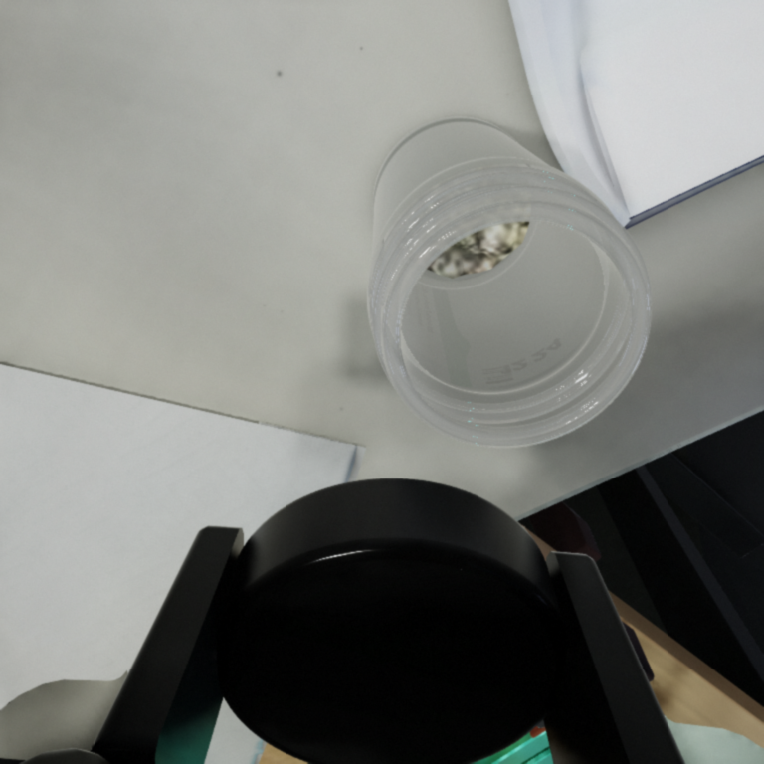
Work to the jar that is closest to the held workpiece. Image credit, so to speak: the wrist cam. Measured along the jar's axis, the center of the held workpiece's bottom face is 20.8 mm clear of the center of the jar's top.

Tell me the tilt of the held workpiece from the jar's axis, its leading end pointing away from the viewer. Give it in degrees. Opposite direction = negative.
-1
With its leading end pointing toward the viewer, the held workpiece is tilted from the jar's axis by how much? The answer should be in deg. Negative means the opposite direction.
1
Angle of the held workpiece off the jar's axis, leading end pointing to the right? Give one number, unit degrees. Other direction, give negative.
0
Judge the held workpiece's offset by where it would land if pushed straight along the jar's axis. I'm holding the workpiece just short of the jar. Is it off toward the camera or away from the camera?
It's off away from the camera.
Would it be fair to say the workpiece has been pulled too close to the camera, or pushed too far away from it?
pushed
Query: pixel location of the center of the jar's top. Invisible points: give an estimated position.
(515, 338)
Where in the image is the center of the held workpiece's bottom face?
(390, 603)
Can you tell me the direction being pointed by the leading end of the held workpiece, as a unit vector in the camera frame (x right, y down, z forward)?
[0.00, -0.49, 0.87]
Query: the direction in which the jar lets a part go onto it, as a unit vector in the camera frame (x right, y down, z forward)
[0.00, -0.47, 0.88]
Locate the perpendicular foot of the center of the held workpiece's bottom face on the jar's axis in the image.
(546, 404)
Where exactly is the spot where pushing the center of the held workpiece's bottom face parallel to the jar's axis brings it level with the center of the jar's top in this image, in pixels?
(389, 516)
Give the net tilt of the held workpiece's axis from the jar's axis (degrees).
1°
